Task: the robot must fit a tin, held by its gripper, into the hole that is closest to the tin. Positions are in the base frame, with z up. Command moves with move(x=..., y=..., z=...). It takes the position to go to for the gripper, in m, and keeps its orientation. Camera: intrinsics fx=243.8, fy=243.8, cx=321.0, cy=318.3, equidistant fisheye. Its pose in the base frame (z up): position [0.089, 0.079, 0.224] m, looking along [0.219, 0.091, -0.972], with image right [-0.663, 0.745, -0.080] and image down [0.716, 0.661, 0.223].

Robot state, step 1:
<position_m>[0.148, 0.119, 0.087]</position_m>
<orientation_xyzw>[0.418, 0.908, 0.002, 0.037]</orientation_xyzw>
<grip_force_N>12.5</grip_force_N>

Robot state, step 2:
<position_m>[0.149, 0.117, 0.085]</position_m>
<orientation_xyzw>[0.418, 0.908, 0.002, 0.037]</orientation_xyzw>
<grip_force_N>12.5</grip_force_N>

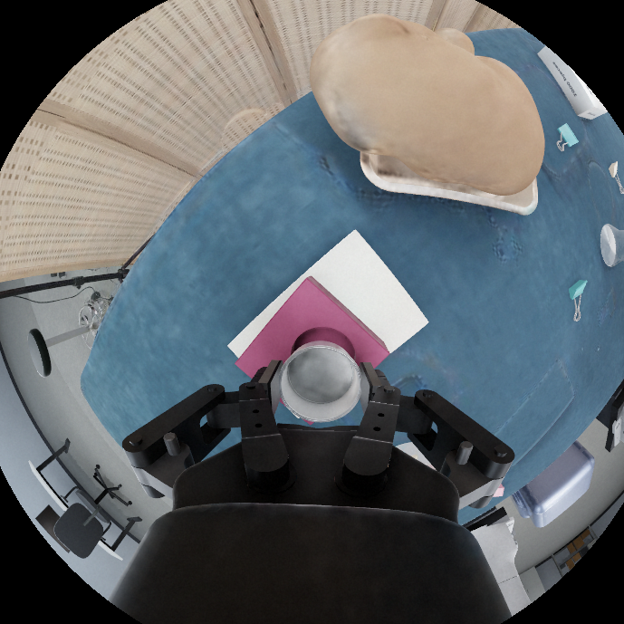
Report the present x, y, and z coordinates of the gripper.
[0.149, 0.117, 0.085]

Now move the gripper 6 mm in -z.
move(x=0.149, y=0.117, z=0.079)

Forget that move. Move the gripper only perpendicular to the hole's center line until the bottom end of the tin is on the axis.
move(x=0.147, y=0.115, z=0.085)

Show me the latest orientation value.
[0.418, 0.908, 0.002, 0.037]
